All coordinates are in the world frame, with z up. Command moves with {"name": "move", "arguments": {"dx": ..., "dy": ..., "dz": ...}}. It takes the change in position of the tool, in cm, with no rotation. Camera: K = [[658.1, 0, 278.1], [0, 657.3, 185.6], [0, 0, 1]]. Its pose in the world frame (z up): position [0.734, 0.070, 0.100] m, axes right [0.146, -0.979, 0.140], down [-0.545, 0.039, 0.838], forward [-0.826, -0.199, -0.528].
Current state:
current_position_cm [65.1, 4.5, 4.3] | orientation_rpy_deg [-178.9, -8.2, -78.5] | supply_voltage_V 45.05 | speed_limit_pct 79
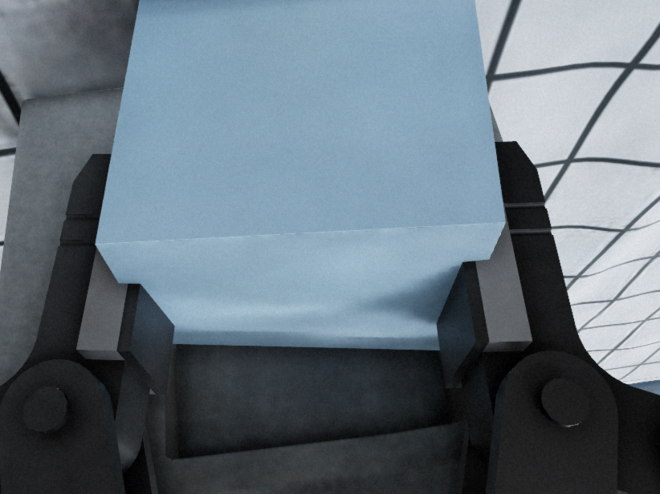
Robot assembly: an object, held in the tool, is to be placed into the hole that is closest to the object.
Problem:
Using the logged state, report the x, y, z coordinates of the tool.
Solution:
[65.1, 4.5, 4.3]
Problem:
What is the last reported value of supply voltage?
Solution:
45.05 V
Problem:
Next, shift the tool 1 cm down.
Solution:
{"name": "move", "arguments": {"dx": 0.0, "dy": 0.0, "dz": -1.0}}
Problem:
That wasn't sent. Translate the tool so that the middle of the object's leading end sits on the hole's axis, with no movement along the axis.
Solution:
{"name": "move", "arguments": {"dx": 0.0, "dy": 0.2, "dz": 1.4}}
